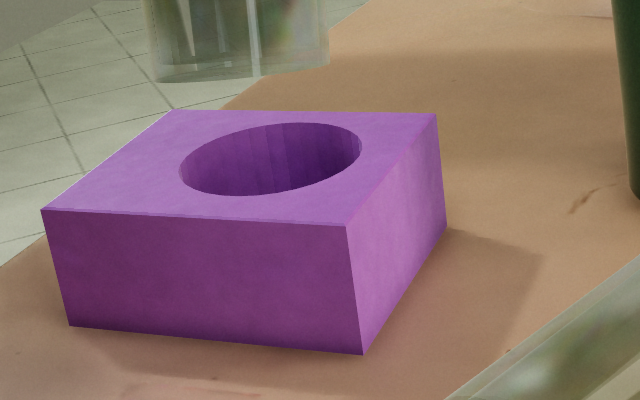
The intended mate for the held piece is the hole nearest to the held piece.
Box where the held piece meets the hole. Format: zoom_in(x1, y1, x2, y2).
zoom_in(70, 0, 460, 390)
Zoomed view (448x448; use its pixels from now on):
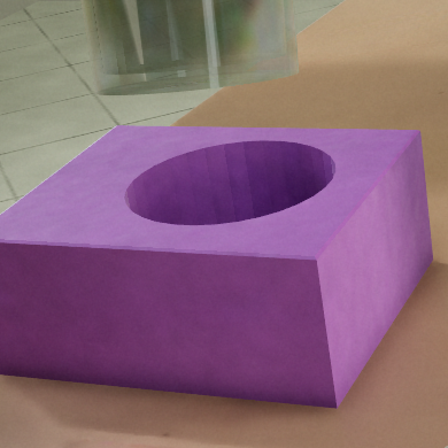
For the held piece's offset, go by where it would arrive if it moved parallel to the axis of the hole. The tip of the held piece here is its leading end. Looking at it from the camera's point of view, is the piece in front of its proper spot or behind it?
front
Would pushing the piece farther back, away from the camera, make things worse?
No
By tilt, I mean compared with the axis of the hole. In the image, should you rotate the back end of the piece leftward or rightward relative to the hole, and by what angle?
Leftward, 3.2°
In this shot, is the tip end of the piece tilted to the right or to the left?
It's tilted to the left.
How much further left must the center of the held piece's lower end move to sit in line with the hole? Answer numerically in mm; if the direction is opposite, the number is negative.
-5.1
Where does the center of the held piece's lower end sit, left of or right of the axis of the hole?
Left
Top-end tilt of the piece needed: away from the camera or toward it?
The top end needs tilting 13.3° toward the camera.
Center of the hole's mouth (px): (230,180)
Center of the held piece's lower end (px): (197,82)
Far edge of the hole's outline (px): (223,144)
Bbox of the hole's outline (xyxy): [125, 140, 335, 225]
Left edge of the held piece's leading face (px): (94,92)
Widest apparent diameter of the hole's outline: 213 px
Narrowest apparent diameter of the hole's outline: 78 px
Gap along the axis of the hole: 33.9 mm
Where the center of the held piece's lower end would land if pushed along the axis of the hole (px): (214,184)
